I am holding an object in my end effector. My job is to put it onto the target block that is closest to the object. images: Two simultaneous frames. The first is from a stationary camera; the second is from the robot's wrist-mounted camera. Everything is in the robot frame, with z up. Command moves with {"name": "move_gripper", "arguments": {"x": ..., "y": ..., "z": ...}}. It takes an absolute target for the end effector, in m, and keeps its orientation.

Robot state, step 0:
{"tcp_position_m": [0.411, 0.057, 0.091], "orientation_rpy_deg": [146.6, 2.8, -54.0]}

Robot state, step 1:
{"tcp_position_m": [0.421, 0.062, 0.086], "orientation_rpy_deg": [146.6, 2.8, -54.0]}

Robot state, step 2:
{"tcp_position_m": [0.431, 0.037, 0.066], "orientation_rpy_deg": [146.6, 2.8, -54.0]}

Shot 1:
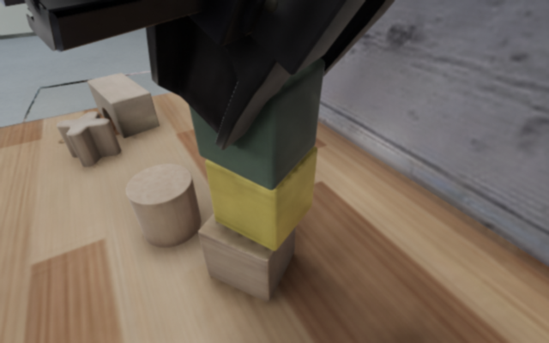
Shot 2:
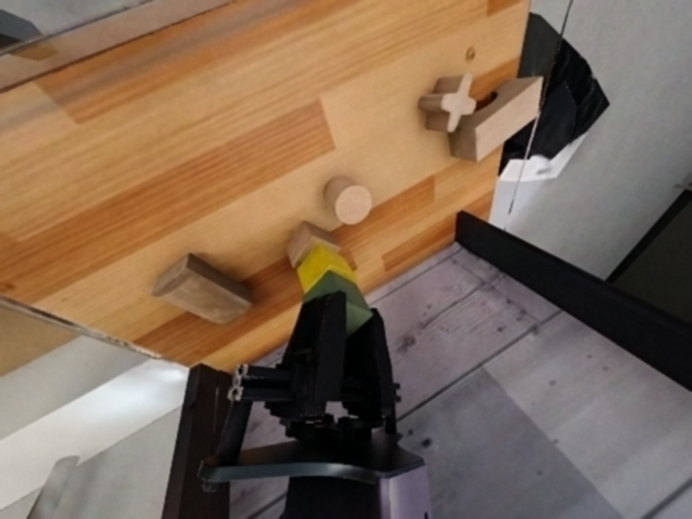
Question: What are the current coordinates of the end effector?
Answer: [0.431, 0.037, 0.066]
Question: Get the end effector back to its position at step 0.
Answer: {"name": "move_gripper", "arguments": {"x": 0.411, "y": 0.057, "z": 0.091}}
